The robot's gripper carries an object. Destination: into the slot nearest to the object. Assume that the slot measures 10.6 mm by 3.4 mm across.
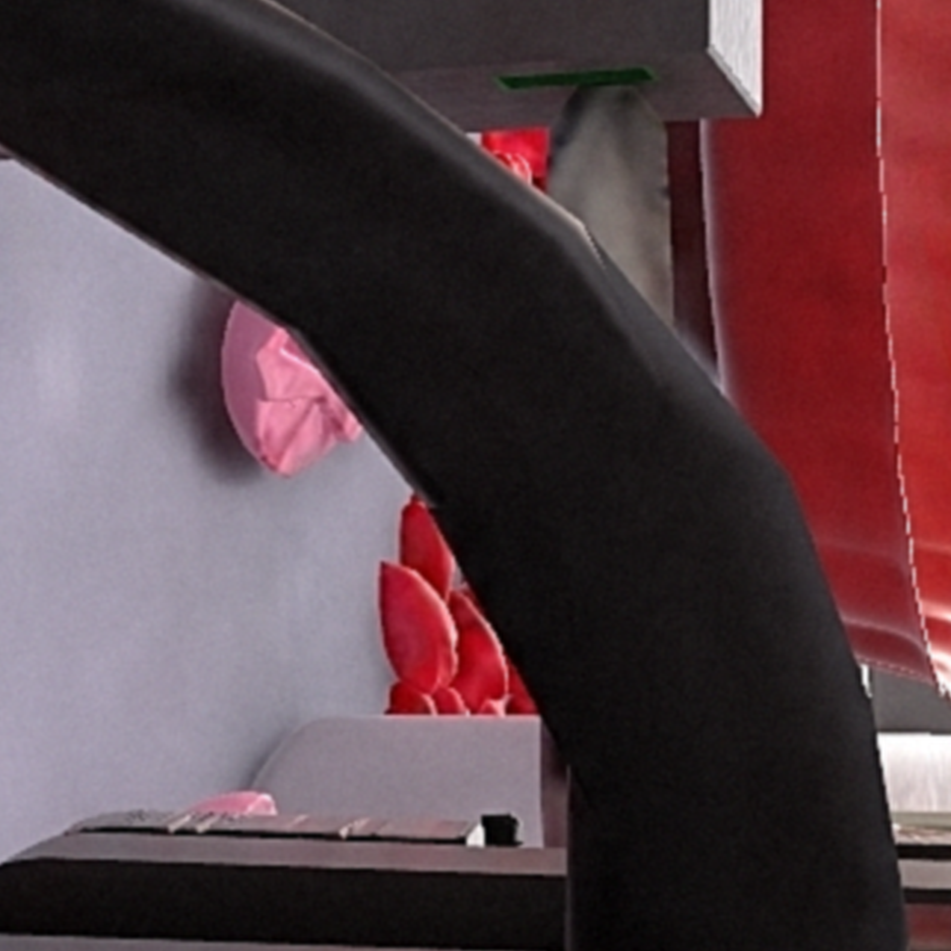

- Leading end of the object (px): x=606, y=87
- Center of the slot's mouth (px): x=575, y=78
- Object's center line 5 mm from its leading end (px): x=606, y=157
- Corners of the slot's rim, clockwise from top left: x=497, y=77, x=643, y=68, x=653, y=79, x=509, y=88
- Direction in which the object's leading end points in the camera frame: [-0.01, -1.00, 0.02]
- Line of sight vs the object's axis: 79°
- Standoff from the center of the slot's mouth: 0 mm
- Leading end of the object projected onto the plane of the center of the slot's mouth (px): x=606, y=83

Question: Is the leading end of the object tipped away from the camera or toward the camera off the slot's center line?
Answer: Toward

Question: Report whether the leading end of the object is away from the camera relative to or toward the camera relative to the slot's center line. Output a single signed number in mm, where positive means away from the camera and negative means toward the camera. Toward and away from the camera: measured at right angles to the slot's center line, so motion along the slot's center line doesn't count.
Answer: +1

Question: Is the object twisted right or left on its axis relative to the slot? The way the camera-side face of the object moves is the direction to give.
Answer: Right
